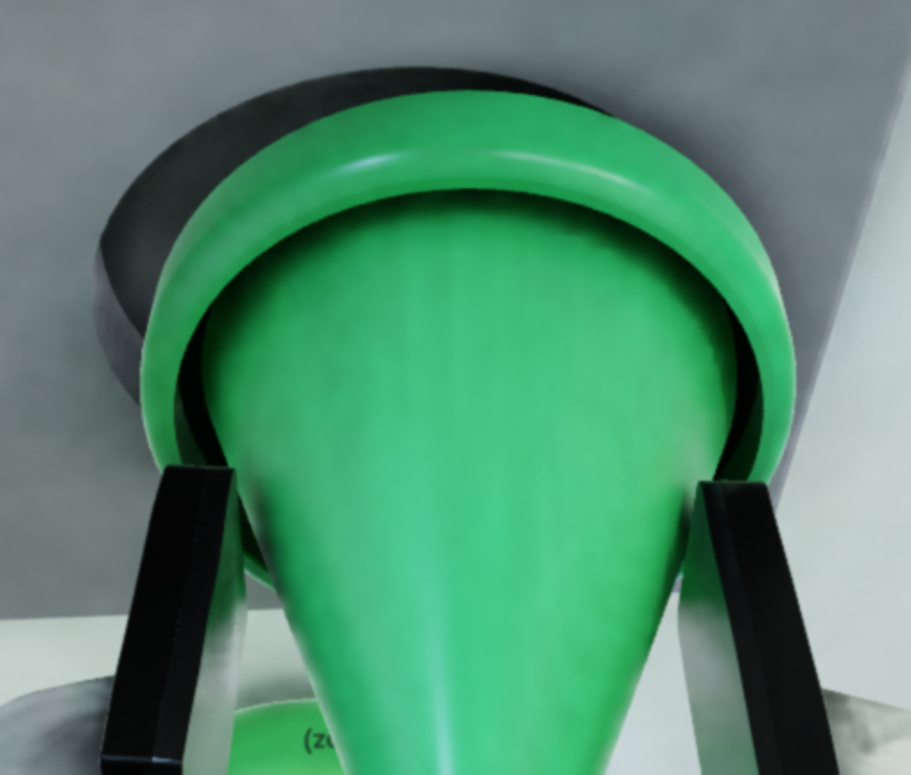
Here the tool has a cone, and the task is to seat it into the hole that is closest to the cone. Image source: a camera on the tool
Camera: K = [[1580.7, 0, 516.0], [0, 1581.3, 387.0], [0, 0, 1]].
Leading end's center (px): (469, 366)
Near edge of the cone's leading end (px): (457, 87)
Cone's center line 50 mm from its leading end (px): (473, 731)
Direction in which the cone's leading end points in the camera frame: [-0.03, -0.64, 0.76]
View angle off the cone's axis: 39°
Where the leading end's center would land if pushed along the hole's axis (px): (465, 312)
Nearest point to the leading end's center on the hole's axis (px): (414, 370)

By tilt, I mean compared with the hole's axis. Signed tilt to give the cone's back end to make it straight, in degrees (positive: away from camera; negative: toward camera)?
+10°

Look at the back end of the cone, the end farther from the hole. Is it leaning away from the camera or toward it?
Toward it

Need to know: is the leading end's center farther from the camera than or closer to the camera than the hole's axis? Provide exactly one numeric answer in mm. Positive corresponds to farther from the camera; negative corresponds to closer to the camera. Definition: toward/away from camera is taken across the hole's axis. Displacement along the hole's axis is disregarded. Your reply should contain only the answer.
-0.1

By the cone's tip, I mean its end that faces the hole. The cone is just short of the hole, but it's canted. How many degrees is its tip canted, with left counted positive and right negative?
-3°
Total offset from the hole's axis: 6.2 mm
